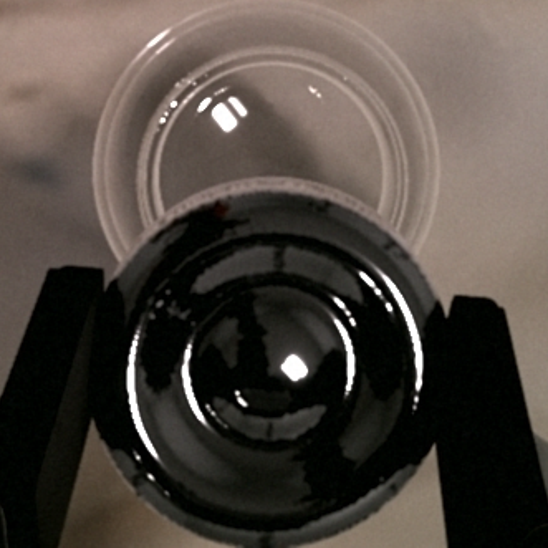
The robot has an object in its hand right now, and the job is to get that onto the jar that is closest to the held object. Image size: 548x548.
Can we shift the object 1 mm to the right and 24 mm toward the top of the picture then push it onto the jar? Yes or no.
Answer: Yes. It's already straight, so go ahead.
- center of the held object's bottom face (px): [271, 348]
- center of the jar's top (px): [275, 183]
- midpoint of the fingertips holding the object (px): [275, 315]
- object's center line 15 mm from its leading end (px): [273, 374]
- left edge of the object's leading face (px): [95, 352]
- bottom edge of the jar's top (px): [275, 317]
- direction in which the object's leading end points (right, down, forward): [-0.09, -0.03, 1.00]
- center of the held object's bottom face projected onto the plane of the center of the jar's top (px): [267, 316]
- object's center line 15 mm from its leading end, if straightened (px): [274, 375]
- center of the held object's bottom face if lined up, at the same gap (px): [280, 193]
